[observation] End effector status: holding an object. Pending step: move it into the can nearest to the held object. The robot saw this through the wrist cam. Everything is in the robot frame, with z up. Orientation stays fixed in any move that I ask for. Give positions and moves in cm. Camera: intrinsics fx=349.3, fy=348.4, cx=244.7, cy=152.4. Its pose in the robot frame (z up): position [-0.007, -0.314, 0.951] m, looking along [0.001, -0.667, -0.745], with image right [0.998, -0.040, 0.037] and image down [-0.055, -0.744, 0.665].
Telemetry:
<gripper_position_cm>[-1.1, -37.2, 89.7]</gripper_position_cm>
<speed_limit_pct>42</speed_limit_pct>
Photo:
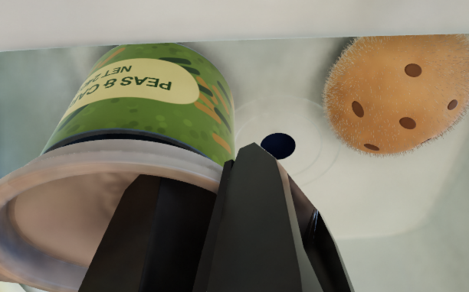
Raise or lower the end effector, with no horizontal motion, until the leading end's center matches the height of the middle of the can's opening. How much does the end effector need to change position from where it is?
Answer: [0.0, 0.0, -1.6]

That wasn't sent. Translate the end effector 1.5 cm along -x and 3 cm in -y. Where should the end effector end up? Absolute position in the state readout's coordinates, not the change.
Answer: [-2.6, -40.2, 89.7]
